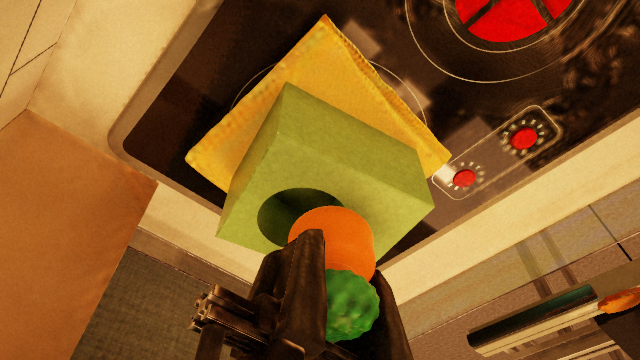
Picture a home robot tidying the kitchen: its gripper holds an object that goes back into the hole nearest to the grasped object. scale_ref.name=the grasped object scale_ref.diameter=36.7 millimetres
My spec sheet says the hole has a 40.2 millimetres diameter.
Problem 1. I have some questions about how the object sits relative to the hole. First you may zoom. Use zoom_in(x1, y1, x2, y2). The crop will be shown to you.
zoom_in(220, 130, 450, 360)
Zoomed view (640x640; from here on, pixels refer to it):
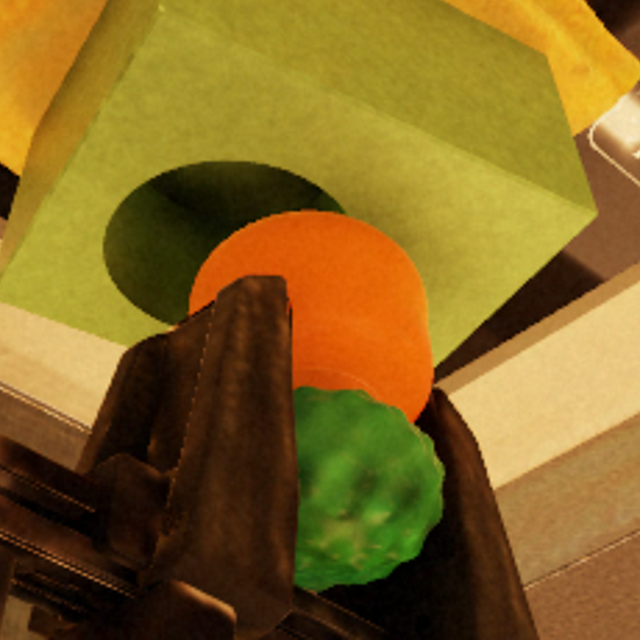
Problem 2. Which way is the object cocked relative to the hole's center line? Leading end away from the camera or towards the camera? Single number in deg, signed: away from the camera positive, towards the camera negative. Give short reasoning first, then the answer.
If it were straight, the object would be seen about 47° from end-on
It's seen about 47° from end-on
Its rear end leans 47 - 47 = 0°
=> 0
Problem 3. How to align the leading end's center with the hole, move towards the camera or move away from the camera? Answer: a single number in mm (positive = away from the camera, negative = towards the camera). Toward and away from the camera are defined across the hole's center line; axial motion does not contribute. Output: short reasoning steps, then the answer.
Leading end at [307, 283], hole at [231, 256]
Gap along the axis ≈ 1.0 mm
Pushed straight in, it lands at [307, 278]
Its miss has a component of 20.4 px away from the camera
Scale that way ≈ 4.35 px/mm
Offset = 20.4 / 4.35 = 4.7 mm
=> -4.7
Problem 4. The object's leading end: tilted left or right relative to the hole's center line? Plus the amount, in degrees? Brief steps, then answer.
Leading end at [307, 283]
30 mm back along its center line: [311, 442]
If it were straight, that would be at [310, 444]
The difference has a component of 0.8 px right
At about 7.24 px/mm, that's 0.8 / 7.24 = 0.1 mm
Its rear end leans asin(0.1 / 30) = 0° that way
=> 0°
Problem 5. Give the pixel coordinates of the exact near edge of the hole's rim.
[229, 160]
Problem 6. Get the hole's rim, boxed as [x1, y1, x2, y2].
[103, 160, 358, 339]
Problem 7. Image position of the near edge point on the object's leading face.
[311, 205]
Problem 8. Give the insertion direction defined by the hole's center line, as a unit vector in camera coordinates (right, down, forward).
[0.01, -0.64, 0.77]
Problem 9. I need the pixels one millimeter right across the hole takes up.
6.3
